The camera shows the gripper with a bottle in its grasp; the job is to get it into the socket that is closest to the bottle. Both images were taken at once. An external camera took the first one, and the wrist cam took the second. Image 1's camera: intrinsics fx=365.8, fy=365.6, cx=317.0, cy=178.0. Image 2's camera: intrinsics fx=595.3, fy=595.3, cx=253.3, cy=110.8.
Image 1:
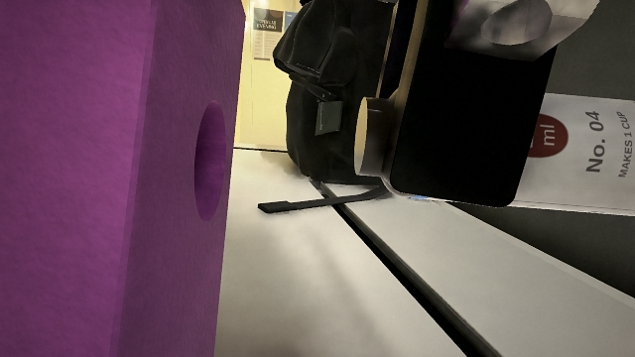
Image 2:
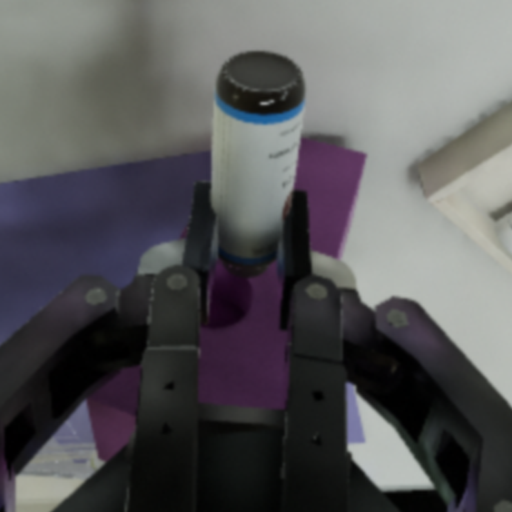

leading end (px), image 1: (360, 136)
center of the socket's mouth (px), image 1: (212, 161)
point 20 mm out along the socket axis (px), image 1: (296, 168)
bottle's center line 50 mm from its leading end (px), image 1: (595, 156)
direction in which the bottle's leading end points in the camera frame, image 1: [-1.00, -0.08, -0.03]
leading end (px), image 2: (245, 257)
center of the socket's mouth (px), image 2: (214, 294)
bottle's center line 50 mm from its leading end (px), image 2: (256, 136)
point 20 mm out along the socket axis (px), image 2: (215, 258)
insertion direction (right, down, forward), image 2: [-0.05, 0.81, 0.59]
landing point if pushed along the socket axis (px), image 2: (241, 319)
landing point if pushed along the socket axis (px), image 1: (200, 123)

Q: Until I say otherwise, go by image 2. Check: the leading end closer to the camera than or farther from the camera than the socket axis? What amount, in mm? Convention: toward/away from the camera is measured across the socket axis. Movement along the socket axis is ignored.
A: closer, 10.0 mm

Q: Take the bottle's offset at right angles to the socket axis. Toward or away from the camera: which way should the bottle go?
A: Away from the camera

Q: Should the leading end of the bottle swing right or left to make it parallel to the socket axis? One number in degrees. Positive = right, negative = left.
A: +0.6
